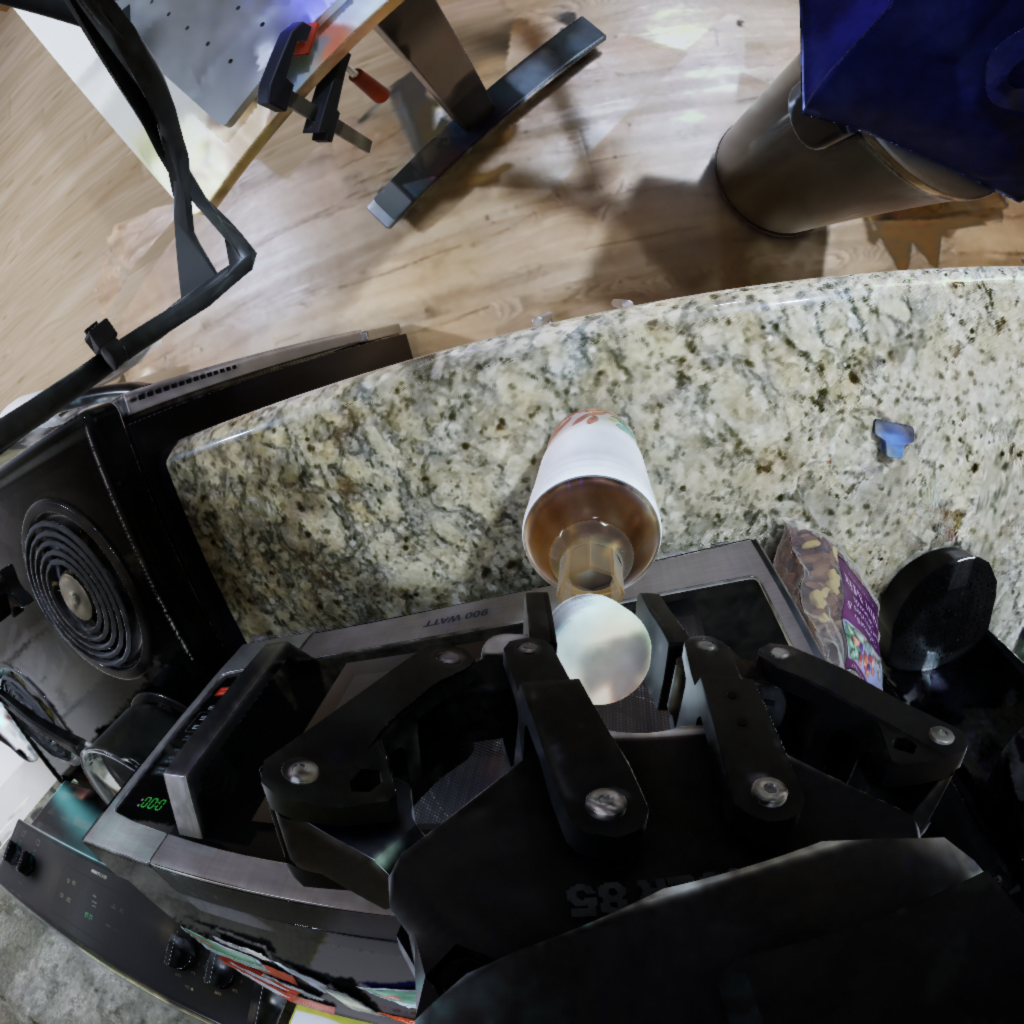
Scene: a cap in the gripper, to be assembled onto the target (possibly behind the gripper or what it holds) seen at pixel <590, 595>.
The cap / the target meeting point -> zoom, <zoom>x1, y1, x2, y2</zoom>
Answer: <zoom>430, 520, 670, 760</zoom>
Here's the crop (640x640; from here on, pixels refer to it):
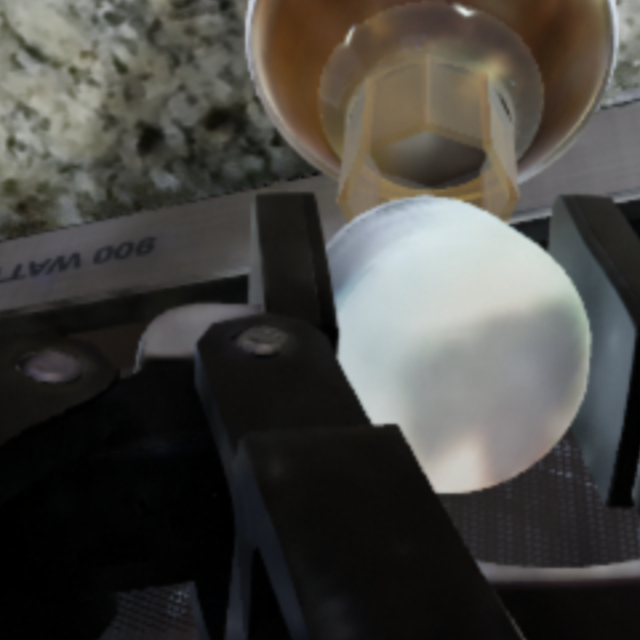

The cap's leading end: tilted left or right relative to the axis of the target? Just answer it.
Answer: Left

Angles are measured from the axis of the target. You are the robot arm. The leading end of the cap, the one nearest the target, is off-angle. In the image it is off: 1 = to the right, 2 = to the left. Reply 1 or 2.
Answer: 2

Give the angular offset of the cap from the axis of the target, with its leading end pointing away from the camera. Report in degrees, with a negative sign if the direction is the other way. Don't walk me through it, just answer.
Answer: +21.6
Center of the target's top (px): (428, 200)
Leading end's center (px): (422, 318)
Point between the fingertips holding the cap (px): (424, 265)
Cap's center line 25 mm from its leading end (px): (457, 378)
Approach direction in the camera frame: [0.14, -0.39, 0.91]
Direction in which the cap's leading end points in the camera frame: [-0.01, -0.02, 1.00]
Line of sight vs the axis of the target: 31.7 degrees
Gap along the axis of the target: 27.9 mm
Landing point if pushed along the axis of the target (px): (425, 198)
